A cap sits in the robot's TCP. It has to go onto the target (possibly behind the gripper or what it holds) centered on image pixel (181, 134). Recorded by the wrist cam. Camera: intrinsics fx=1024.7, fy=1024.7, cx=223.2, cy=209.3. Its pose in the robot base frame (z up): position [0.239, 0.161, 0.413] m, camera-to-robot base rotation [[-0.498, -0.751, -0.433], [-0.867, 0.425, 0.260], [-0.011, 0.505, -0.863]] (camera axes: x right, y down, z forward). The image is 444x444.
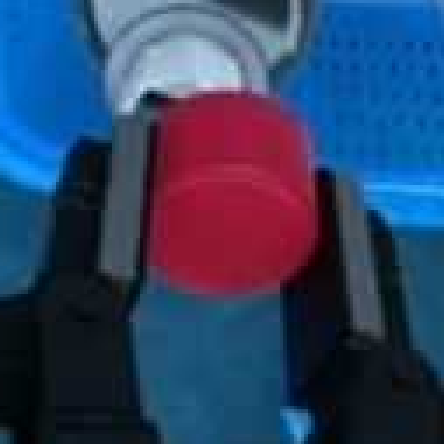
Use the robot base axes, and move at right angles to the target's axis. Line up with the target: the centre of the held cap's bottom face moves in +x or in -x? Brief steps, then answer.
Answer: Move right ≈ -8.4 mm, along [-0.56, -0.83, 0.00]
Move away from the camera ≈ 1.1 mm, along [-0.83, 0.56, 0.00]
x: -8.4 × -0.56 + 1.1 × -0.83 = 3.8 mm
Final answer: +x
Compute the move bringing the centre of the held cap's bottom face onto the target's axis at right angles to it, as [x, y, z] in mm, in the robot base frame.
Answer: [3.7, 7.6, 0.0]
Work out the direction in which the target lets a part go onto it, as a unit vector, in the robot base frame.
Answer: [0.00, 0.00, -1.00]
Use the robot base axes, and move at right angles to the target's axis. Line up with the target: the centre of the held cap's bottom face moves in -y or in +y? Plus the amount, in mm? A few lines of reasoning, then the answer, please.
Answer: Move right ≈ -8.4 mm, along [-0.56, -0.83, 0.00]
Move away from the camera ≈ 1.1 mm, along [-0.83, 0.56, 0.00]
y: -8.4 × -0.83 + 1.1 × 0.56 = 7.6 mm
Final answer: +y, 7.6 mm
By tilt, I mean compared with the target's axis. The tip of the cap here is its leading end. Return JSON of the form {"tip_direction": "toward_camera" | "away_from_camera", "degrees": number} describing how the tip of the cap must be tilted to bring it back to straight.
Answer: {"tip_direction": "away_from_camera", "degrees": 14}
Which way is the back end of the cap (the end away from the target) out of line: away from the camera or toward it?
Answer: Away from the camera
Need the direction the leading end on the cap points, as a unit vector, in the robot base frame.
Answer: [0.22, -0.12, -0.97]
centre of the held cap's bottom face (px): (225, 156)
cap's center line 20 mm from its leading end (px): (226, 238)
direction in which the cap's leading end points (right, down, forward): [0.00, -0.70, 0.71]
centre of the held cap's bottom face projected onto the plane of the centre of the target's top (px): (226, 132)
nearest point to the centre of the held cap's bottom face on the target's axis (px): (178, 159)
